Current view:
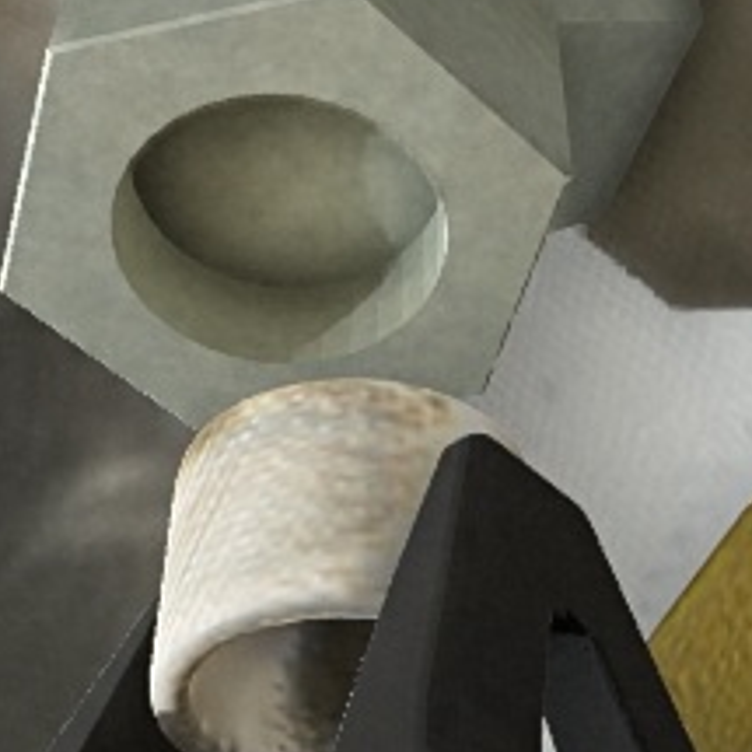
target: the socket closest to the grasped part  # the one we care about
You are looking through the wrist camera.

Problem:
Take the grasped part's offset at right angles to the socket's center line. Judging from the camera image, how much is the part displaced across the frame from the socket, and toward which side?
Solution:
8.6 mm toward the right
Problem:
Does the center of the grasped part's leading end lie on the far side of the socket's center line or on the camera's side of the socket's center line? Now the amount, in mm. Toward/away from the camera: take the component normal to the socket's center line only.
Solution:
Far side, 1.8 mm
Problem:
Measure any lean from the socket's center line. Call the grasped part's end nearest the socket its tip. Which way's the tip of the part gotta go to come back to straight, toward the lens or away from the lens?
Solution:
Away
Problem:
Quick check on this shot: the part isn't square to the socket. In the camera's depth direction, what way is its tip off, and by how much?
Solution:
Toward the camera, 9°
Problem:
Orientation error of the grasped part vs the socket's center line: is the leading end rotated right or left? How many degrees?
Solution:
Left, 1 deg
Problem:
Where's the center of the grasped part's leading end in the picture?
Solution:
(356, 489)
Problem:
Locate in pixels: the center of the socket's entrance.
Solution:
(279, 235)
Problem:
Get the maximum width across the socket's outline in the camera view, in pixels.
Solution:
337 px
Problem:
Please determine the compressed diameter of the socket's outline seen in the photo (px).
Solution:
268 px
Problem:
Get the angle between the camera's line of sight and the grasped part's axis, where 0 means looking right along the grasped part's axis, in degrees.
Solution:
53 deg
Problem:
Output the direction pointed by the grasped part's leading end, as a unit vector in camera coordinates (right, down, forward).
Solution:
[-0.02, -0.67, 0.74]
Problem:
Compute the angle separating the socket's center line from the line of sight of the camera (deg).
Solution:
37 deg
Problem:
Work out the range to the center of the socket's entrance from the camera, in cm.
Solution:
18.0 cm
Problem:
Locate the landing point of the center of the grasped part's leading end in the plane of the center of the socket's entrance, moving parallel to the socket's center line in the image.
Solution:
(367, 257)
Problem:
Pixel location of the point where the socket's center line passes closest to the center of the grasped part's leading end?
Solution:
(252, 466)
